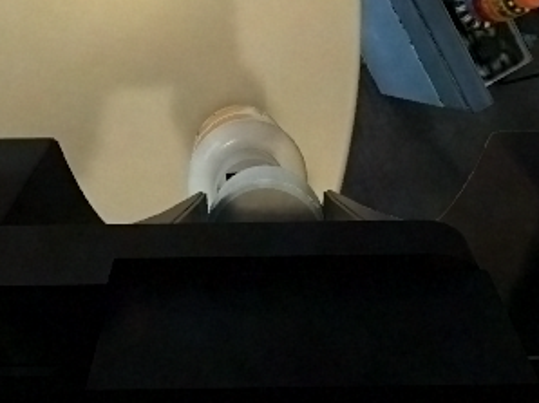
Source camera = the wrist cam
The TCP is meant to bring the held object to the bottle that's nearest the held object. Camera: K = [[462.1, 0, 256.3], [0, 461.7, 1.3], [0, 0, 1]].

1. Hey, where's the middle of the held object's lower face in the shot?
(266, 221)
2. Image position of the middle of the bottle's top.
(252, 197)
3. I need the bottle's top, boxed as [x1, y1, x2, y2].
[215, 158, 289, 236]
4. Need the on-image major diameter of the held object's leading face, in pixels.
112 px
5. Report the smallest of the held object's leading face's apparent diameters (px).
110 px
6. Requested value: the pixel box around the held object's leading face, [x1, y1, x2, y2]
[210, 165, 322, 276]
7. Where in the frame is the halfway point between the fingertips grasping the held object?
(261, 202)
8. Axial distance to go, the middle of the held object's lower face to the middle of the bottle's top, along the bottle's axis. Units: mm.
34.8 mm
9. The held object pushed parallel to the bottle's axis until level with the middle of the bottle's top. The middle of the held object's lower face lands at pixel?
(256, 191)
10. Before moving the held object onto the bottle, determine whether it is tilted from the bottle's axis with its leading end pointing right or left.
Right
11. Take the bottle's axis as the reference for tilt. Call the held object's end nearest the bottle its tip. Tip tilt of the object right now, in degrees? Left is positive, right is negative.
-9°
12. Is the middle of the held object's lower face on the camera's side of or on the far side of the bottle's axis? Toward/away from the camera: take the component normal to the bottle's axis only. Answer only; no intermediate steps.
Camera's side
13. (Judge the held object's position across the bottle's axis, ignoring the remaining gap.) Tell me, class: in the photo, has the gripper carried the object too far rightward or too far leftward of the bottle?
It has carried it too far rightward.
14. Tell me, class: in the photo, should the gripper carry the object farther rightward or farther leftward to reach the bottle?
It should carry it farther leftward.
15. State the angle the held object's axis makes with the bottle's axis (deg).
10 degrees
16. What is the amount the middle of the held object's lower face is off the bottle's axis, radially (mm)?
2.8 mm
